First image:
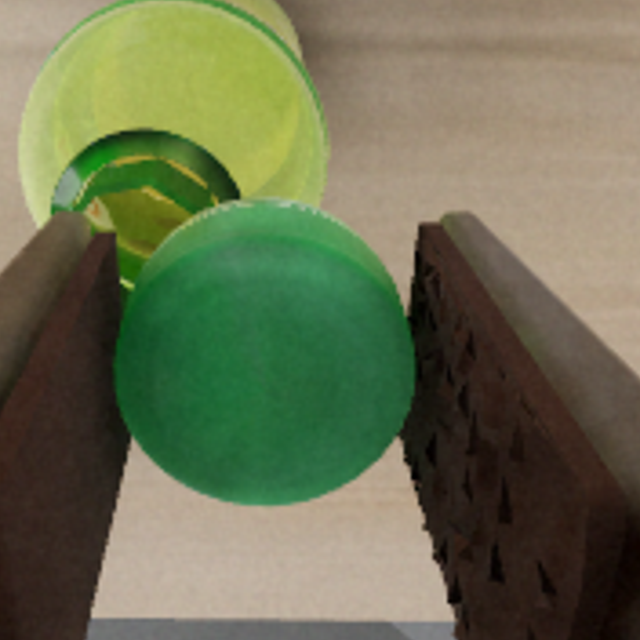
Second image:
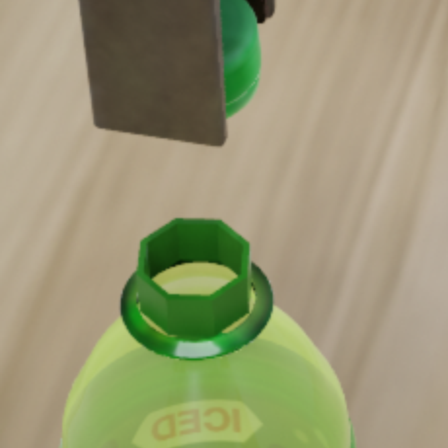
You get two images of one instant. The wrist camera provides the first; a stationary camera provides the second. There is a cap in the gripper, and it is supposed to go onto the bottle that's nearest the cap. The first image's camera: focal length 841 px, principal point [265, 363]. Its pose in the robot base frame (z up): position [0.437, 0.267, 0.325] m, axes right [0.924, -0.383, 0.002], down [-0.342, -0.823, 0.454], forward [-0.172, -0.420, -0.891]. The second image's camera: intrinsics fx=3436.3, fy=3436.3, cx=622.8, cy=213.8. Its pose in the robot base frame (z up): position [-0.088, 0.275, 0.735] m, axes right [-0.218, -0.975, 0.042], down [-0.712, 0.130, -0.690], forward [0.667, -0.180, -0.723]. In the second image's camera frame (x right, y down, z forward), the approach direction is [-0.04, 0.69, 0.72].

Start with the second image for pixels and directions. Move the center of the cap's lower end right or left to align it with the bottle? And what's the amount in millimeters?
Left, 2 mm
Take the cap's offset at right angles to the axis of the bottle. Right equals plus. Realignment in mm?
-2 mm
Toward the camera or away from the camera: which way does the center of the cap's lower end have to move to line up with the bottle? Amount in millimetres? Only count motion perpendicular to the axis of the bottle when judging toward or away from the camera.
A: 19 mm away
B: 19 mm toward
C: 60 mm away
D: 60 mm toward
B
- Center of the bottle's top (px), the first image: [138, 257]
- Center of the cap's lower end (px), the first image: [264, 325]
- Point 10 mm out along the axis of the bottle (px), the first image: [129, 281]
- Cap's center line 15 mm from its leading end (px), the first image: [265, 387]
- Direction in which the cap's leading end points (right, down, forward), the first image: [-0.01, -0.44, 0.90]
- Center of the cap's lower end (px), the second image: [189, 78]
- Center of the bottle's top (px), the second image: [193, 258]
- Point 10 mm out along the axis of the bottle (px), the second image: [191, 225]
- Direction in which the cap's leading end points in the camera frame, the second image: [-0.03, 0.70, 0.72]
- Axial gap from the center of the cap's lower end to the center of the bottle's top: 34 mm
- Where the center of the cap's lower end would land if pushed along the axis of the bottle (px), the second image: [197, 192]
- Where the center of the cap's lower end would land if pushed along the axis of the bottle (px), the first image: [263, 230]
